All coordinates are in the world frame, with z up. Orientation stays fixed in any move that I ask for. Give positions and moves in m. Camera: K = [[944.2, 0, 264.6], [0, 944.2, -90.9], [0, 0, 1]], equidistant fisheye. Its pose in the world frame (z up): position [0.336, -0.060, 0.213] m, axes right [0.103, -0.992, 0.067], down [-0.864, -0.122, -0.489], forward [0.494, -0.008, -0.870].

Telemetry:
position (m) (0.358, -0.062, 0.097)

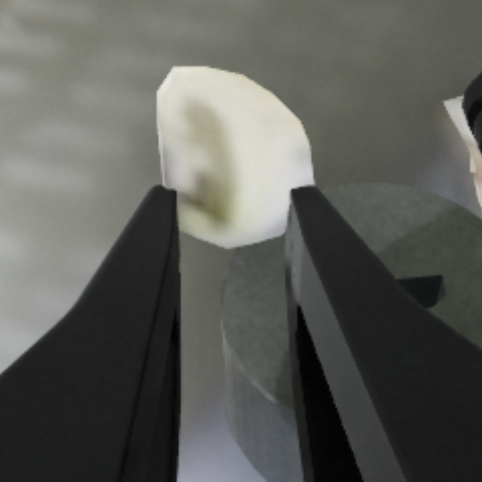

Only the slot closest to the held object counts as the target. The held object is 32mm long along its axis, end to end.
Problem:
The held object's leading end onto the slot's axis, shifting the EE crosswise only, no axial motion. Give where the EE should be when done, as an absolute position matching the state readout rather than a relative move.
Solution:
(0.369, -0.080, 0.093)
